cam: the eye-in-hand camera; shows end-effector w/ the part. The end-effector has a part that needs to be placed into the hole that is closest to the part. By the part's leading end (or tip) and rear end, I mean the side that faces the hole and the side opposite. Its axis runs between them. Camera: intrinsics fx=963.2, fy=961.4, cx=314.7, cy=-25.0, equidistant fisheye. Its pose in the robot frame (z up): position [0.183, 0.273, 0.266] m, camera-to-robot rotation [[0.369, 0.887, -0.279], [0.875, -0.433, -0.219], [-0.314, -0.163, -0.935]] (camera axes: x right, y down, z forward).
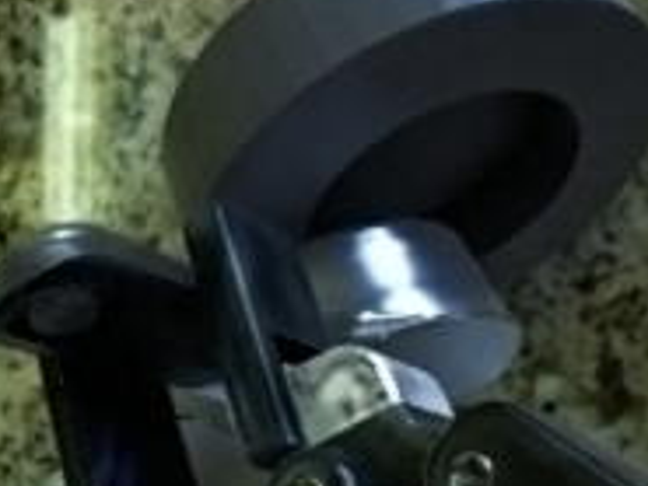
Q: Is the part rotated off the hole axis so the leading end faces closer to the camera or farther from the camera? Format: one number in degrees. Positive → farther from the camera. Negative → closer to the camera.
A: -3

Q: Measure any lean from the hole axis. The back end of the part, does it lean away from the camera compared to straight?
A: Yes

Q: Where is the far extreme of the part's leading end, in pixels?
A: (369, 330)

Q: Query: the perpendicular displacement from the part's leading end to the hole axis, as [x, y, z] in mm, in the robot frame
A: [-5.0, 28.5, -1.9]

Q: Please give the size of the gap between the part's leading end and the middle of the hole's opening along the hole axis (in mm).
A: 4.8 mm

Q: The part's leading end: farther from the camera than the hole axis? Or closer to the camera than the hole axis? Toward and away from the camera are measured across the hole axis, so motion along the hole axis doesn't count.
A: Farther

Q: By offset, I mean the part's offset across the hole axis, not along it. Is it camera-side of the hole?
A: No.

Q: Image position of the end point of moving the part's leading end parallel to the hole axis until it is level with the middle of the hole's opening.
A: (333, 271)

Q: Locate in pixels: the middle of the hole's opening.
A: (448, 199)

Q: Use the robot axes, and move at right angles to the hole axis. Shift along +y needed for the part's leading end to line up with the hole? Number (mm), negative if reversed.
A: 28.5

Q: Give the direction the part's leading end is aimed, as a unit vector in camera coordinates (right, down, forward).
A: [-0.33, -0.65, 0.68]

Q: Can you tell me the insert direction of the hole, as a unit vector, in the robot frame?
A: [-0.86, -0.18, -0.47]

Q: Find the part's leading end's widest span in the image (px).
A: 257 px

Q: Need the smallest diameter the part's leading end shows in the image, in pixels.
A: 110 px

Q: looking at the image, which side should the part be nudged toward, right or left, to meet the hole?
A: right

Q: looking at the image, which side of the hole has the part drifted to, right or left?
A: left

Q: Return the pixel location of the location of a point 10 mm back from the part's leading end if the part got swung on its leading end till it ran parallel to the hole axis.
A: (358, 328)

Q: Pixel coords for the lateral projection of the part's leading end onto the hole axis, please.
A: (458, 216)

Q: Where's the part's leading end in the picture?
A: (341, 289)

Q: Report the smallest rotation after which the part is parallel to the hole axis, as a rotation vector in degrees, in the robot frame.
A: [0, -3, 2]
